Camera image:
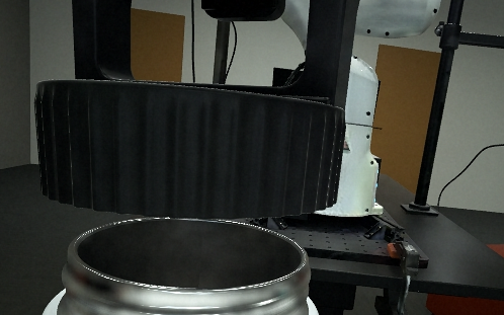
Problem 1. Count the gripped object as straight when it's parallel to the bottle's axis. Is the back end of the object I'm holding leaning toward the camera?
No.

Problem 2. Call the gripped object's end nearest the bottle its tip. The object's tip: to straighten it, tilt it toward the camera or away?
Away, by 2°.

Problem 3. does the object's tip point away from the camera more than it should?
no

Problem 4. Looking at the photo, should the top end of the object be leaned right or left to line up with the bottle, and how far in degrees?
Right, 3°

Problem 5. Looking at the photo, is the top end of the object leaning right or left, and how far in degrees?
Left, 3°

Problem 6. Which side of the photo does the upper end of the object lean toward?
The left.
